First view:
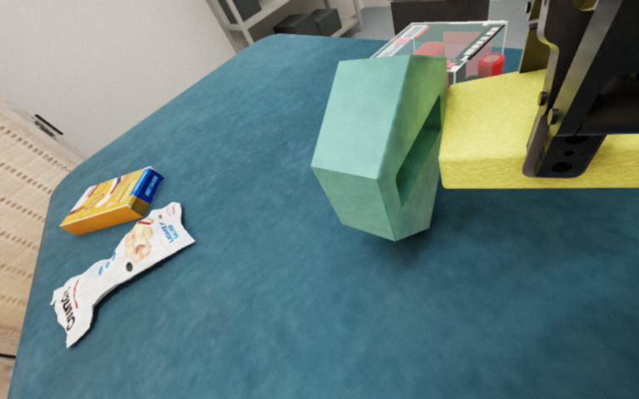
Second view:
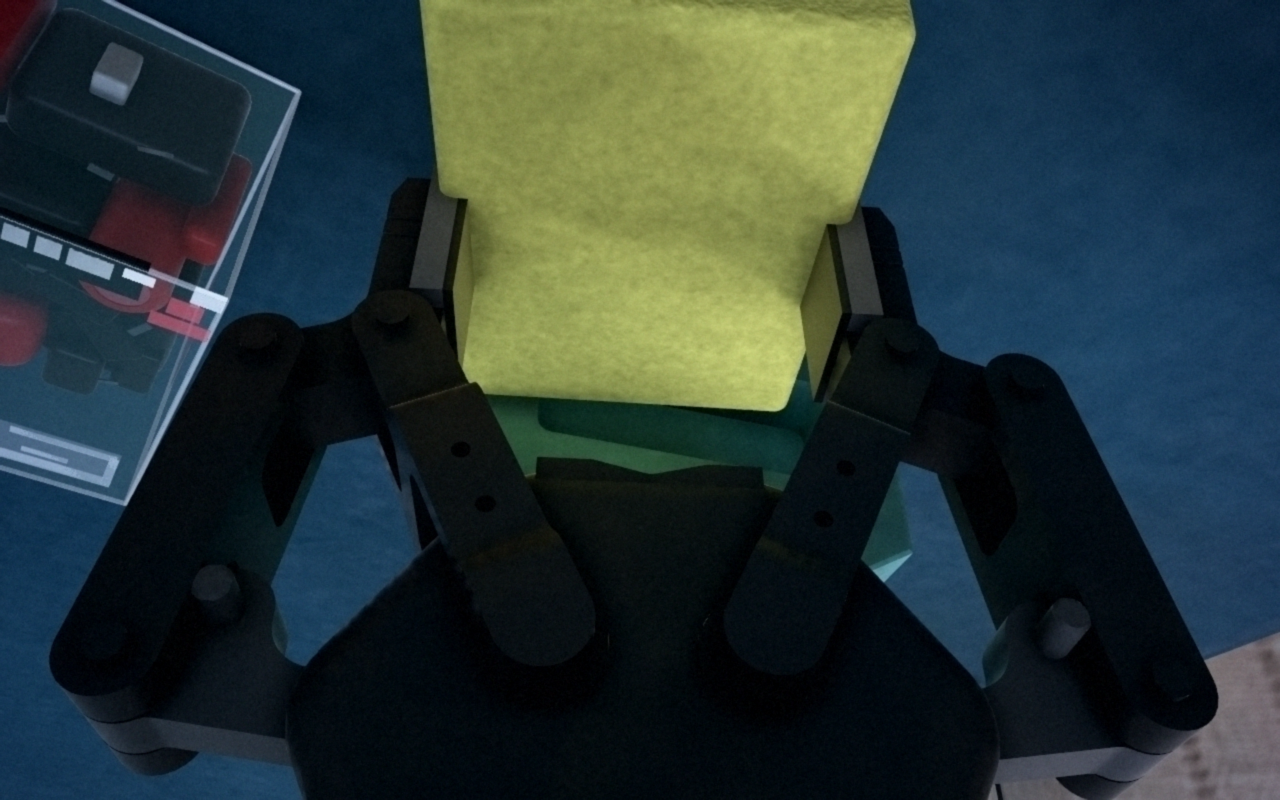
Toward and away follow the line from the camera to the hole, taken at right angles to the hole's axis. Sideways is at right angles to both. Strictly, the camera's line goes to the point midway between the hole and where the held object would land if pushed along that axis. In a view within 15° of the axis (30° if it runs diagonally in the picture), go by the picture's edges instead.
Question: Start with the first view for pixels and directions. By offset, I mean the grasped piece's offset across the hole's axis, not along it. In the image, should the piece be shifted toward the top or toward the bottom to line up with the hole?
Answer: Toward the bottom
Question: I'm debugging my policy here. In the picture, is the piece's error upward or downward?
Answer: Upward
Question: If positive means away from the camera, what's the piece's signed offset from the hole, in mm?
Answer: +16 mm
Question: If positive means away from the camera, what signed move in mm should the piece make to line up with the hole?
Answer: -16 mm
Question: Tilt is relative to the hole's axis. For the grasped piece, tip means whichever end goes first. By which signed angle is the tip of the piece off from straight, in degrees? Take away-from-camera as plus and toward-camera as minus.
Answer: -6°
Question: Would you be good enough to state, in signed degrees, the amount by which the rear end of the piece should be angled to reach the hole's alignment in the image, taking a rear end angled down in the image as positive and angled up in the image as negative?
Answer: +11°
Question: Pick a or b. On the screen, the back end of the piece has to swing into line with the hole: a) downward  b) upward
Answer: a
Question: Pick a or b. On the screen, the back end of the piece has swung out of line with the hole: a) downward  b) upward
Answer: b
